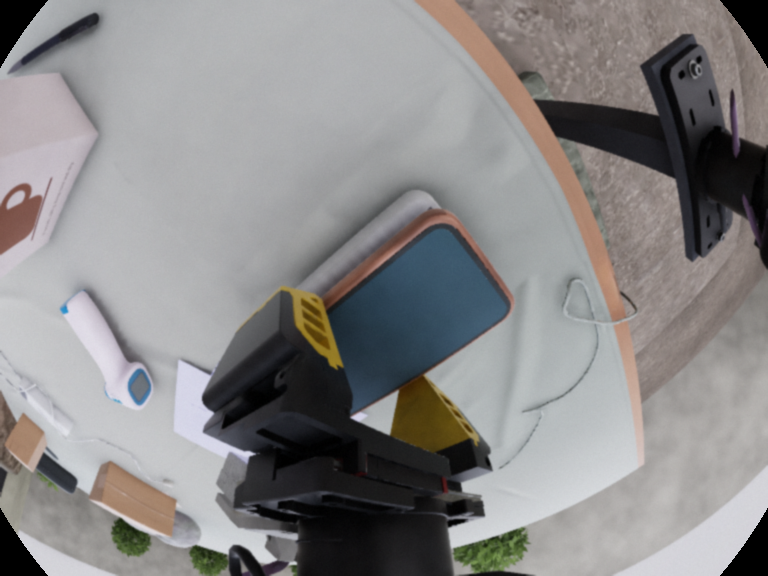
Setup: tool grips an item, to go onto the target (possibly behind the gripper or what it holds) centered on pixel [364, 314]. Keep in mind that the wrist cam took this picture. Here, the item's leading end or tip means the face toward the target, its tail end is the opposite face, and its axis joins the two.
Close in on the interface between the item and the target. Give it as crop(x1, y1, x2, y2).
crop(240, 80, 620, 460)
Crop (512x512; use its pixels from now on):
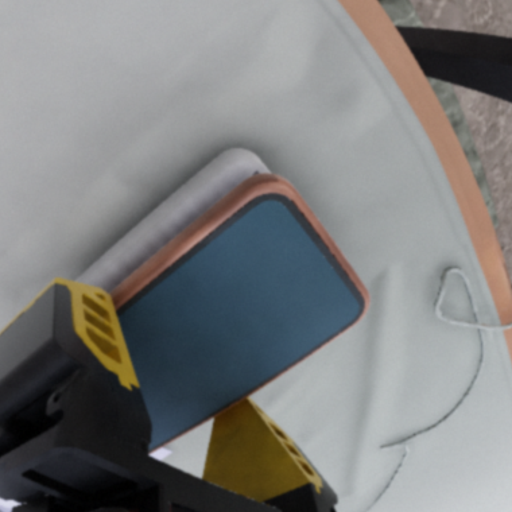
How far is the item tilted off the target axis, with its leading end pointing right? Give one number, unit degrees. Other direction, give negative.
-3.6
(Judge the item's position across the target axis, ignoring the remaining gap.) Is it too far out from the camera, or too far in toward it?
Too far out from the camera, 9 mm.
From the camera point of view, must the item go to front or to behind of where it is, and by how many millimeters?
To front, 9 mm
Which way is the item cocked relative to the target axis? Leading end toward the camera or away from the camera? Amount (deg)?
Toward, 0.9°
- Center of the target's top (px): (167, 316)
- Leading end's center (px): (169, 353)
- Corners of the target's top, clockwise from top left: (21, 354), (249, 160), (336, 268), (115, 415)
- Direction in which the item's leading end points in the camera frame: [-0.12, -0.56, 0.82]
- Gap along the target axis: 15 mm
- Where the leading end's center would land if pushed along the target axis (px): (168, 331)
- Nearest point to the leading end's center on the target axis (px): (167, 338)
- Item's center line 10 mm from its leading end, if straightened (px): (169, 370)
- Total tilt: 3.7°
